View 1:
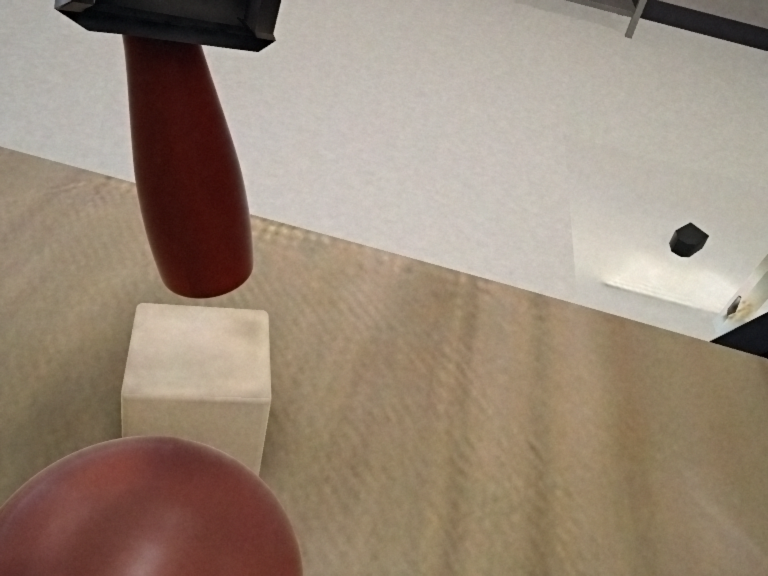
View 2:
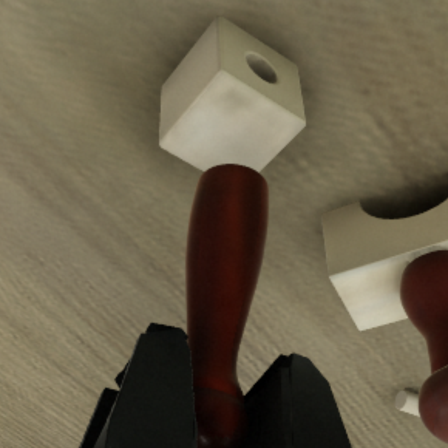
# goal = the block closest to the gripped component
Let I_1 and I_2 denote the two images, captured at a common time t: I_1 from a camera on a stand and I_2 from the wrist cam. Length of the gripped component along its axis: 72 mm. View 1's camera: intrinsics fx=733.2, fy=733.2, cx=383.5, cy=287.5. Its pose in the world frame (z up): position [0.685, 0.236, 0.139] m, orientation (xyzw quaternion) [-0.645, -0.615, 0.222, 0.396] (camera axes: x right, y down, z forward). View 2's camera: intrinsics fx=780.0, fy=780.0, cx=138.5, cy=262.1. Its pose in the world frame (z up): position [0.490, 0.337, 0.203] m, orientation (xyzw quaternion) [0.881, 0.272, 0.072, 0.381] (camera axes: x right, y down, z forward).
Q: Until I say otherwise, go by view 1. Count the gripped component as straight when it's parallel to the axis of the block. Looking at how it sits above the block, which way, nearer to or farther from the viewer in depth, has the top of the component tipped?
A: Toward the viewer

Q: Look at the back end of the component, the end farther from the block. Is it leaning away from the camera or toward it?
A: Toward it

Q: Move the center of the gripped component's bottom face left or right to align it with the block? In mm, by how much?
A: 0.3 mm left

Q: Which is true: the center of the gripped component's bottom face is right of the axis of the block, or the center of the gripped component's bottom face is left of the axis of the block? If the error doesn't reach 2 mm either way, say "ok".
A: ok

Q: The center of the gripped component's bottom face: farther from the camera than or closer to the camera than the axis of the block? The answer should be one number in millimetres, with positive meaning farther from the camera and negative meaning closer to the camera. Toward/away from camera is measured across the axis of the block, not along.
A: -0.4
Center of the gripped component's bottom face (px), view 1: (208, 270)
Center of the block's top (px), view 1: (201, 346)
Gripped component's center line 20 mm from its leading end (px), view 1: (190, 183)
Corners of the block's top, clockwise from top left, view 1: (136, 299), (269, 307), (272, 397), (120, 392)
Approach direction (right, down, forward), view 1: [-0.20, 0.78, 0.59]
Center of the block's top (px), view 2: (231, 137)
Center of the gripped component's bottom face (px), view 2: (233, 185)
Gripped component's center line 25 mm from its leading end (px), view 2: (222, 268)
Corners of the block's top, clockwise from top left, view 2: (221, 71), (308, 126), (239, 194), (157, 147)
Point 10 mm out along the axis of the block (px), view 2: (231, 160)
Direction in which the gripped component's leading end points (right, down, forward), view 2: [0.16, -0.82, 0.54]
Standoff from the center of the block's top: 20.4 mm
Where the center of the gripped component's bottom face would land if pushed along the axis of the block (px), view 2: (232, 137)
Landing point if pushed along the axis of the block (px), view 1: (202, 347)
